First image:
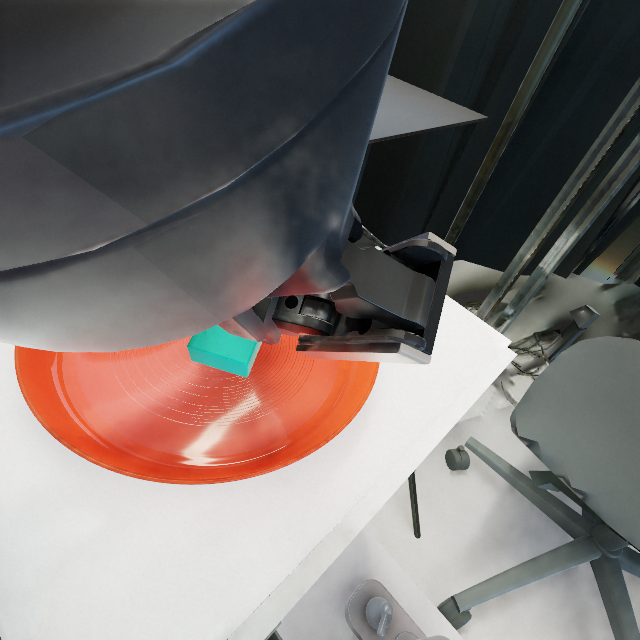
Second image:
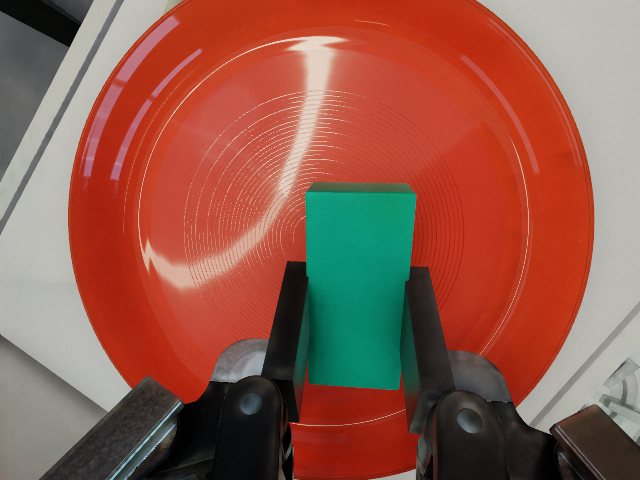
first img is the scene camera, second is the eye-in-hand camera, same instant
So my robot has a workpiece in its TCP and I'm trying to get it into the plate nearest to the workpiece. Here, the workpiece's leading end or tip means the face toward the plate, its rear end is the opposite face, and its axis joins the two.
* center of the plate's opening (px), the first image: [219, 315]
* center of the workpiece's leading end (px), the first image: [242, 318]
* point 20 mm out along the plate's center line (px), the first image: [220, 288]
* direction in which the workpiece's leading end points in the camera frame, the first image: [-0.15, 0.53, 0.83]
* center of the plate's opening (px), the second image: [311, 244]
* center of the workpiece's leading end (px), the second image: [356, 277]
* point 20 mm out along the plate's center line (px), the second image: [303, 252]
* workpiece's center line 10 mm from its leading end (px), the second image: [356, 292]
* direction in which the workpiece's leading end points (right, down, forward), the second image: [0.10, -0.33, 0.94]
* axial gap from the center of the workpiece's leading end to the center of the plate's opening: 13 mm
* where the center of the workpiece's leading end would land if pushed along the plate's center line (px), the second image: [356, 270]
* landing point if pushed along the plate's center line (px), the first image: [241, 334]

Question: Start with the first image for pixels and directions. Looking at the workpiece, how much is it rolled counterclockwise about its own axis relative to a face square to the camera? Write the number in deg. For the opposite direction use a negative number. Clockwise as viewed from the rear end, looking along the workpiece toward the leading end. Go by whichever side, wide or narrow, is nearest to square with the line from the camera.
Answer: -23

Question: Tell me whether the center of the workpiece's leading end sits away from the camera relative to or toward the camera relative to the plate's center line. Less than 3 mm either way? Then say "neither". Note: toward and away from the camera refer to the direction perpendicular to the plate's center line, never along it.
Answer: toward

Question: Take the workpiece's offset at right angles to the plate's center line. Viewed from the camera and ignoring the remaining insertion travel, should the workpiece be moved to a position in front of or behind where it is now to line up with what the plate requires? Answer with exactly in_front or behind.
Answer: behind

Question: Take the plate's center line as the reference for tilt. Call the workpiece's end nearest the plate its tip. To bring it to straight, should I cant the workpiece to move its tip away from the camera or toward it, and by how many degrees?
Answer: Tip toward the camera, 12°

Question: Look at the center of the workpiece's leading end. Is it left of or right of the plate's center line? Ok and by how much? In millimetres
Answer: 12 mm right

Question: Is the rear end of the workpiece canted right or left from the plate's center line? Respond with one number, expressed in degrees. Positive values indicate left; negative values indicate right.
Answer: +4

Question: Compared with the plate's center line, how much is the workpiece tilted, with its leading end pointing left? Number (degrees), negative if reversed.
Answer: -4
